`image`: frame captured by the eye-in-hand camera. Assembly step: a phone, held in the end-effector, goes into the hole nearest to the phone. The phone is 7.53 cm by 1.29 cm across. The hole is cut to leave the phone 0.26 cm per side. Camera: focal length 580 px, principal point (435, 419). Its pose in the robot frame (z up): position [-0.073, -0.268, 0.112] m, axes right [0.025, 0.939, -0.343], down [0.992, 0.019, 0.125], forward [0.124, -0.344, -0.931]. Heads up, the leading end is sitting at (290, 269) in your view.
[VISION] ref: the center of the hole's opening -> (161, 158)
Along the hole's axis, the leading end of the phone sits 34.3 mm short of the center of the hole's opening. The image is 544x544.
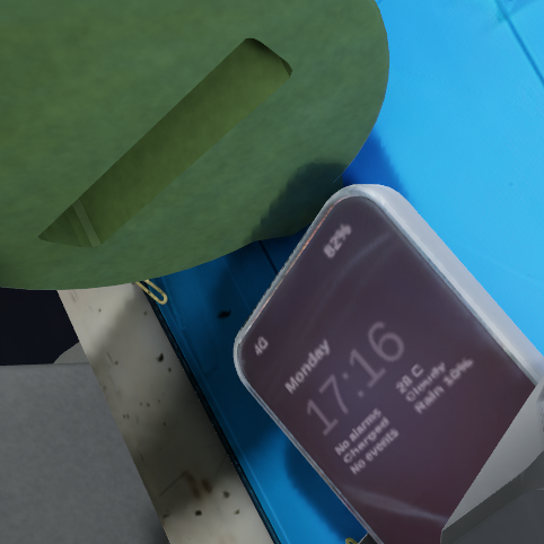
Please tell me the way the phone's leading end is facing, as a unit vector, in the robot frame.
[-0.76, -0.64, 0.09]
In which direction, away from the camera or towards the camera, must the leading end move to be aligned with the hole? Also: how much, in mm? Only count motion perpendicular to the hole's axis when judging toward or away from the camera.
towards, 13 mm
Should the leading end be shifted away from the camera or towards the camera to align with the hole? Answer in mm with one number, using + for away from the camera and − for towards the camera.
-13
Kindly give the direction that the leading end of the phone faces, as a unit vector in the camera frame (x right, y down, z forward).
[-0.65, -0.76, 0.04]
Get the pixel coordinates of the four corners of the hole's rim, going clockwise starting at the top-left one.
(34, 239), (250, 33), (298, 70), (95, 249)
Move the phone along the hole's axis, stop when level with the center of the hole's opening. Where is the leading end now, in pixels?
(236, 162)
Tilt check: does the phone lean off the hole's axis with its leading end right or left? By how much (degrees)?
left, 14°
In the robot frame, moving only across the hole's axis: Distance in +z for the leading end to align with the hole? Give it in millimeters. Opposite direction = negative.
20
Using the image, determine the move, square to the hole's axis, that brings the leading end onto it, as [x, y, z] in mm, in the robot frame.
[3.8, -7.3, 20.3]
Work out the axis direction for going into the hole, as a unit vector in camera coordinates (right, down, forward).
[-0.45, -0.89, 0.05]
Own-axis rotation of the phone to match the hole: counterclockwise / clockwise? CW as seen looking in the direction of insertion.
clockwise
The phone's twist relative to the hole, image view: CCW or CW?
CCW
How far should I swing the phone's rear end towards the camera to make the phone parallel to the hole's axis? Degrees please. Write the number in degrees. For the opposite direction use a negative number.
-2
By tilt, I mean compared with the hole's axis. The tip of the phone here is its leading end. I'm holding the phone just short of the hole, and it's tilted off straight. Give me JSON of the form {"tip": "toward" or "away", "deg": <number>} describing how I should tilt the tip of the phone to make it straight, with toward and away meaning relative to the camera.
{"tip": "toward", "deg": 2}
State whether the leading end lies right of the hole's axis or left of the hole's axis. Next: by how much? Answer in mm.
right, 17 mm
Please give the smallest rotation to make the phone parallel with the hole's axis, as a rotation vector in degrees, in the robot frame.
[2, -5, -13]
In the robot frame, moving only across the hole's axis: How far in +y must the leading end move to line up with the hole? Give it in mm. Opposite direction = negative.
-7
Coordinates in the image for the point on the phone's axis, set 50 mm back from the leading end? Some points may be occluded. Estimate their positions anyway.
(406, 405)
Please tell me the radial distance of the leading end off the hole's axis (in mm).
22 mm
